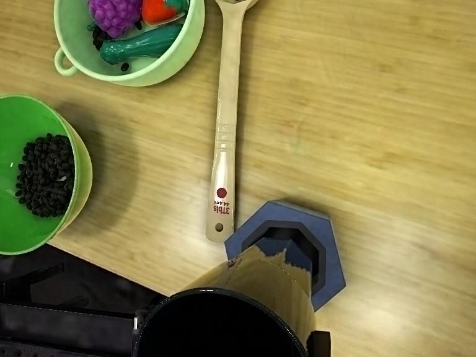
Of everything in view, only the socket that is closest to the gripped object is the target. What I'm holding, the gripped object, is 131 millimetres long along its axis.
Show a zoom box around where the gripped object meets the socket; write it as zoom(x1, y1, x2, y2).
zoom(140, 127, 370, 357)
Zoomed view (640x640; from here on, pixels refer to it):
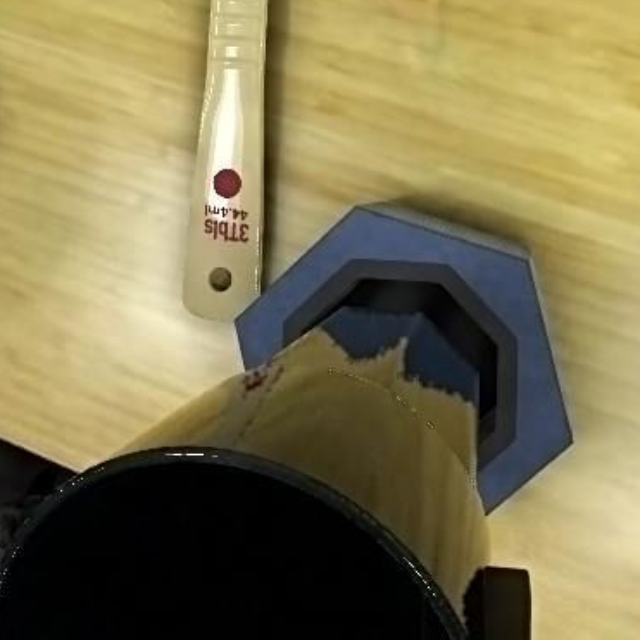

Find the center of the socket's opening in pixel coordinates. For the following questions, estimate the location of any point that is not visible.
[395, 379]

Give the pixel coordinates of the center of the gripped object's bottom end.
[382, 401]

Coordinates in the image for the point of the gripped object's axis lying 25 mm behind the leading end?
[364, 435]

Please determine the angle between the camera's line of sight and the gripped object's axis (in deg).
22

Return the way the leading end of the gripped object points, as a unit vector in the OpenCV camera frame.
[0.29, -0.08, 0.95]

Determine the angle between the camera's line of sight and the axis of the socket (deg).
14

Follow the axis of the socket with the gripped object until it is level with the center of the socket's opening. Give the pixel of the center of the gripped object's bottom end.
[397, 378]

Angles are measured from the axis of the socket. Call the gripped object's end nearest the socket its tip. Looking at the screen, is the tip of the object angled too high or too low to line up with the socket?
Too high

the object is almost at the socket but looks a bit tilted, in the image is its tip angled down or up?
its tip is angled up.
